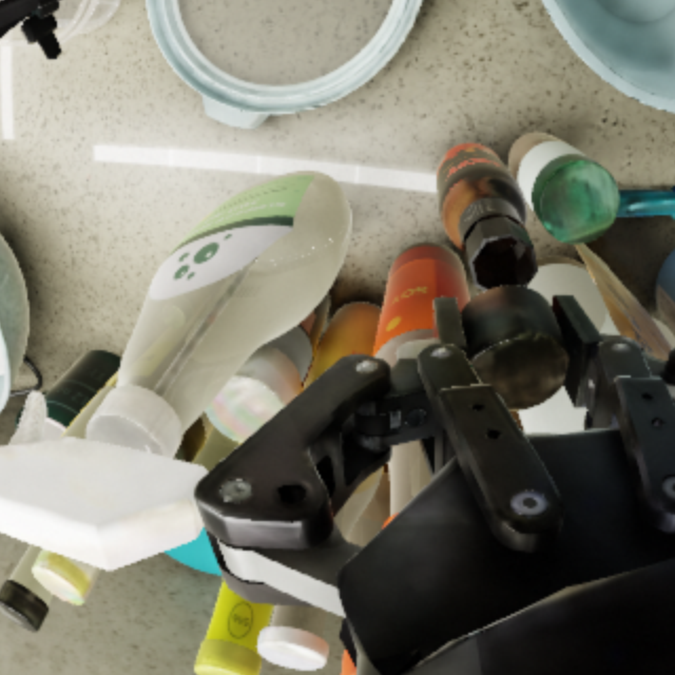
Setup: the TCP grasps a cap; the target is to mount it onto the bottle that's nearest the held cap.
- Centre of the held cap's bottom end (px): (505, 325)
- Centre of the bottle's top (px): (503, 266)
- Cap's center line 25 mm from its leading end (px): (517, 378)
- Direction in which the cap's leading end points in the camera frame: [-0.01, -0.54, 0.84]
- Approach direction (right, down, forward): [0.02, -0.40, 0.92]
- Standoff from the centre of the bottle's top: 35.9 mm
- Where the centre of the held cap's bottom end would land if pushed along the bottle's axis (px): (492, 280)
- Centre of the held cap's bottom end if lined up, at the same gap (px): (518, 309)
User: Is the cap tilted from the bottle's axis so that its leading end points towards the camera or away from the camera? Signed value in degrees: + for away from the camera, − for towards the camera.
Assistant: -9
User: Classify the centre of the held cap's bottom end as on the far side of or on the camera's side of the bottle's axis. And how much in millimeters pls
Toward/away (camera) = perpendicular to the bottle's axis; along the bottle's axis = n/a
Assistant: Far side, 4.6 mm
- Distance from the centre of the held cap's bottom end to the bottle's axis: 7.5 mm
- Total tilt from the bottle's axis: 9°
